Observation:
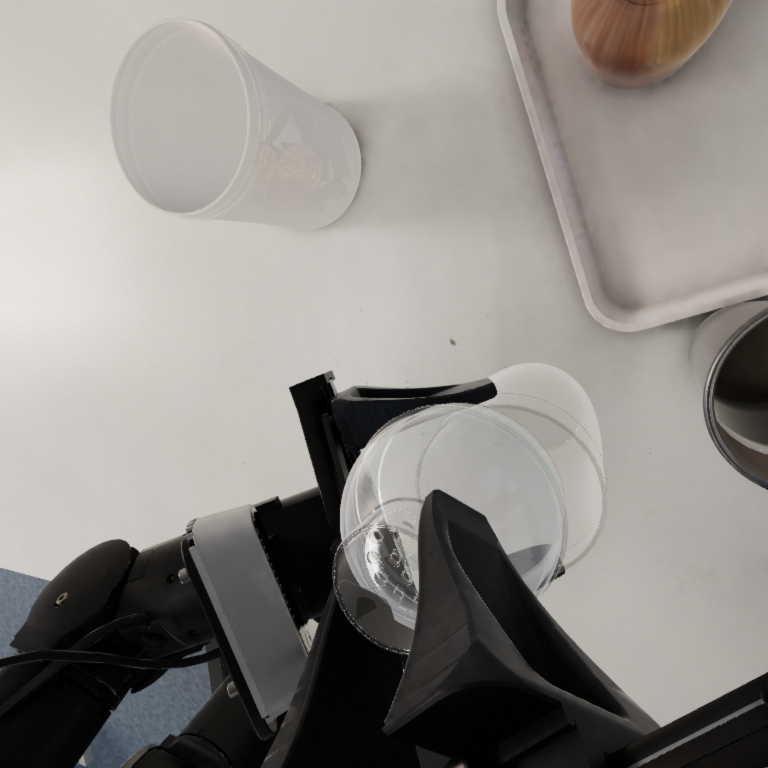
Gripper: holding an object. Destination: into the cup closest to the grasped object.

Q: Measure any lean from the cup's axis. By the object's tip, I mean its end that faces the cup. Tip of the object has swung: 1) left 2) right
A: 2
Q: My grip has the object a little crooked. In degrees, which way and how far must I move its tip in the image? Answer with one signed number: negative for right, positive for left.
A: 4°
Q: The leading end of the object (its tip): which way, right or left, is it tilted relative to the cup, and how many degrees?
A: Right, 4°
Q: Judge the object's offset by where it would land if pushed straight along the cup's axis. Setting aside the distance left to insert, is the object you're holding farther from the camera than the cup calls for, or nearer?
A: Nearer
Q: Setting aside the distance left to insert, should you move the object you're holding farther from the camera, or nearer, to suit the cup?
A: Farther
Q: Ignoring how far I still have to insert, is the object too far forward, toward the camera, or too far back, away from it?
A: It's too far forward.
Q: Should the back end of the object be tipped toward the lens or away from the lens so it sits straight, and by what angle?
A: Away from the lens, 3°
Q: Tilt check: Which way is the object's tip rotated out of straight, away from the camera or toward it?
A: The tip is rotated 3° away from the camera.
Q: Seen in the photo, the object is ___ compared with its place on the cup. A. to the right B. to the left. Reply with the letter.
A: B
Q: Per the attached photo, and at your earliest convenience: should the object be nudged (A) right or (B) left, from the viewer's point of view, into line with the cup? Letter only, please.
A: A
